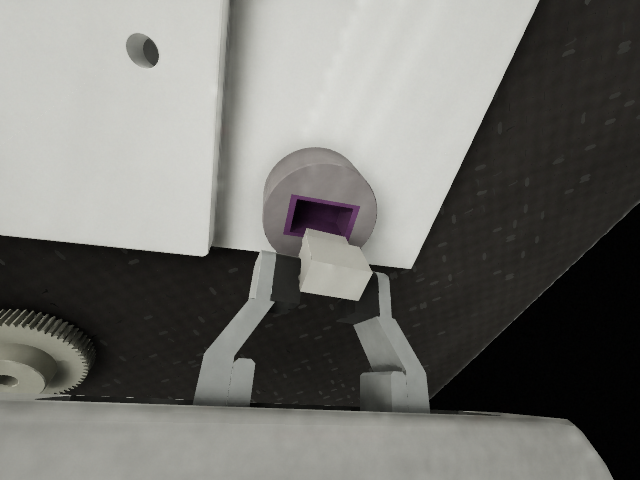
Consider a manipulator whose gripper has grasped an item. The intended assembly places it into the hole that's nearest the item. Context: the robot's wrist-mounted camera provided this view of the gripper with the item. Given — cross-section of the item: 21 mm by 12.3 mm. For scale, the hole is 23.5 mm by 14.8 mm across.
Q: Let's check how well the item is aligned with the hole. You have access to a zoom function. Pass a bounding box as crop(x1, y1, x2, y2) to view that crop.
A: crop(250, 180, 380, 310)
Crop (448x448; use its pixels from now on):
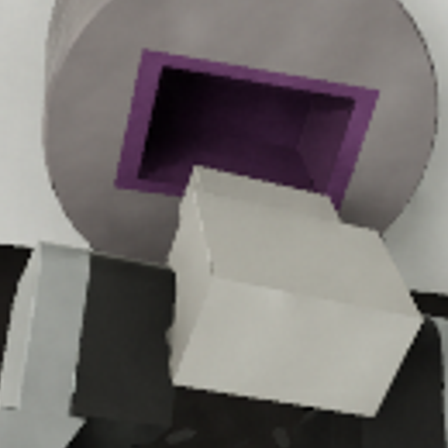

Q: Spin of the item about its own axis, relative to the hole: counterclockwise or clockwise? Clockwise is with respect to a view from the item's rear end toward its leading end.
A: Clockwise

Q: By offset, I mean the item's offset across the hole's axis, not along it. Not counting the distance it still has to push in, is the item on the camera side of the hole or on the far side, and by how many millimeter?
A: On the far side, 5.2 mm.
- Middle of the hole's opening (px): [246, 139]
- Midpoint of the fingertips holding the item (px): [246, 290]
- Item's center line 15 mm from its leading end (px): [276, 285]
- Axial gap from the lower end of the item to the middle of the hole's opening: 7.4 mm
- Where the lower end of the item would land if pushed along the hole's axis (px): [242, 179]
